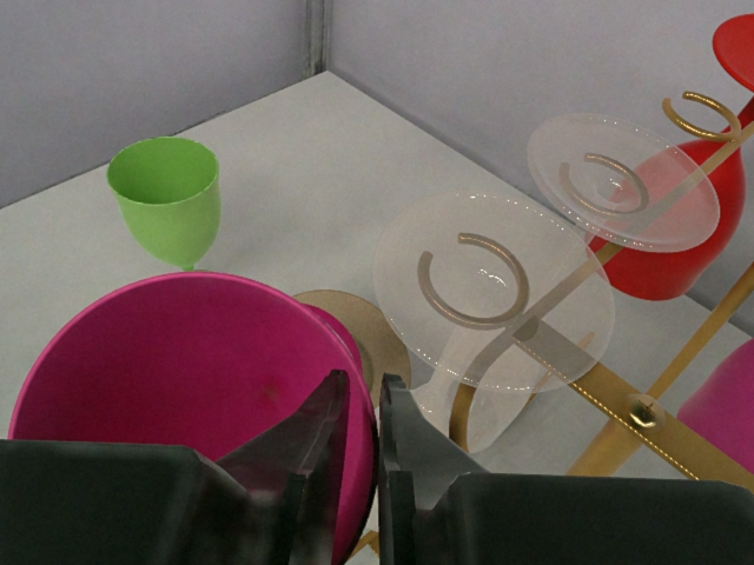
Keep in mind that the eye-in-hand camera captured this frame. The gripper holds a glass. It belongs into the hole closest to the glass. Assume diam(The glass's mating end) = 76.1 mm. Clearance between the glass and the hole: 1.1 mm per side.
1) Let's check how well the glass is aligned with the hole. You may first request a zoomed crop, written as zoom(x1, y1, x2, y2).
zoom(100, 250, 390, 540)
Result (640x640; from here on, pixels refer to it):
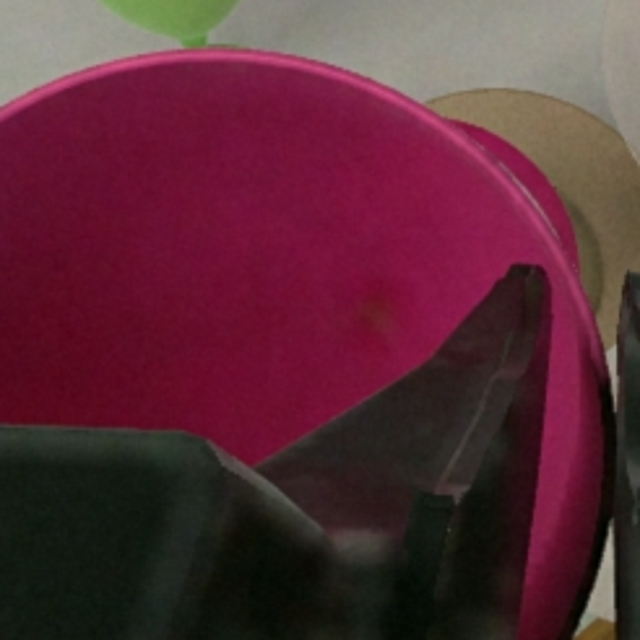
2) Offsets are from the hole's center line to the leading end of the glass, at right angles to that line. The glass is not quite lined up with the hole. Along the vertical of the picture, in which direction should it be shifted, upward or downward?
Downward
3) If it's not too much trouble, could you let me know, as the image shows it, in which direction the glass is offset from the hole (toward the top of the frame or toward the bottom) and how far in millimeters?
Toward the top of the frame, 12.6 mm
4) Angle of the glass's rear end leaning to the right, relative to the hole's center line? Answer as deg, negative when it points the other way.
1
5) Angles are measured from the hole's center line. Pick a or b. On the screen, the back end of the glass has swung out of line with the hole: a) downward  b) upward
a
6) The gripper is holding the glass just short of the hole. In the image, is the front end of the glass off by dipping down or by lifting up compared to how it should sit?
up
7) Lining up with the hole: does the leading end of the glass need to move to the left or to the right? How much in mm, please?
5.5 mm right
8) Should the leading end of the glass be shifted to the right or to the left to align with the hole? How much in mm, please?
5.5 mm right
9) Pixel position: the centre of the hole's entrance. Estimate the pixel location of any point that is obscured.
(494,279)
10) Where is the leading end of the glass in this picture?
(419,275)
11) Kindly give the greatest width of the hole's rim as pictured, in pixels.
221
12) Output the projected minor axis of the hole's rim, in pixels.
217
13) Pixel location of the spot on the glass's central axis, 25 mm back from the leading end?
(404,287)
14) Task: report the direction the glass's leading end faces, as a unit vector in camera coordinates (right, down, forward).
[-0.02, 0.06, 1.00]
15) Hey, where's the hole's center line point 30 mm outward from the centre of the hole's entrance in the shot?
(487,286)
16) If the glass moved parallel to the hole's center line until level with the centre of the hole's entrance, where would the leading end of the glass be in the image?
(479,243)
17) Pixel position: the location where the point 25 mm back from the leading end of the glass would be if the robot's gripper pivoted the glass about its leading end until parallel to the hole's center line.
(402,284)
